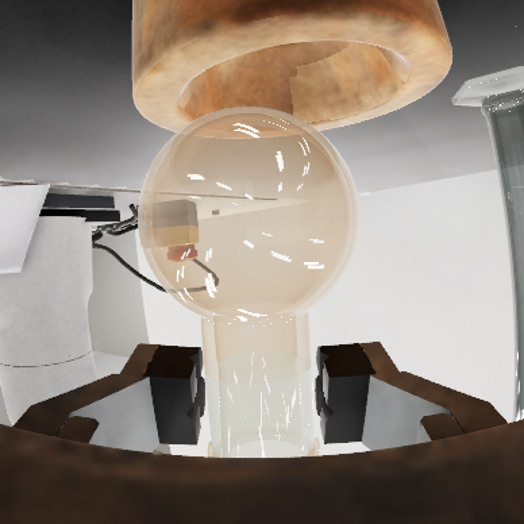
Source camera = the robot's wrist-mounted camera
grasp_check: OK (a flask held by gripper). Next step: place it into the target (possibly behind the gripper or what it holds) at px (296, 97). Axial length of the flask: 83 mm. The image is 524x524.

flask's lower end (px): (244, 112)
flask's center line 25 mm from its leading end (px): (249, 220)
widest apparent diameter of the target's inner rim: 233 px
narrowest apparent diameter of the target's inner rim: 82 px
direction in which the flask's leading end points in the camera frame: [-0.05, -0.99, 0.14]
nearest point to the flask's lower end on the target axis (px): (298, 111)
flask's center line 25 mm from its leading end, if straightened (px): (256, 219)
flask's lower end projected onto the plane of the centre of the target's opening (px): (242, 97)
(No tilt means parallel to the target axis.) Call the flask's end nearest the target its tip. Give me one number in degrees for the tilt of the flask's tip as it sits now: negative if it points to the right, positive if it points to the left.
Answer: -4°
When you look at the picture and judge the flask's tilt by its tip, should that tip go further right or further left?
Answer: The tip should go further left.
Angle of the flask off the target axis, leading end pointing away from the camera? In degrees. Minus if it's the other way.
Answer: 1
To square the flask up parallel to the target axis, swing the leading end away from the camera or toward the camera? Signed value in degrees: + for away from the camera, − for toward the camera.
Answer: -1
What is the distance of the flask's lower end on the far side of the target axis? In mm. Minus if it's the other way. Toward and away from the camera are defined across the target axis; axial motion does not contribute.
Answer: -5
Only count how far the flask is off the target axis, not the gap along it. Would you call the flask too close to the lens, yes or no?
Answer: Yes
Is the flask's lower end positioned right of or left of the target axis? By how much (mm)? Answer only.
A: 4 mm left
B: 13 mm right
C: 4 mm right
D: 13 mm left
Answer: D
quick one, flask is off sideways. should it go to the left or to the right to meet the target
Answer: to the right
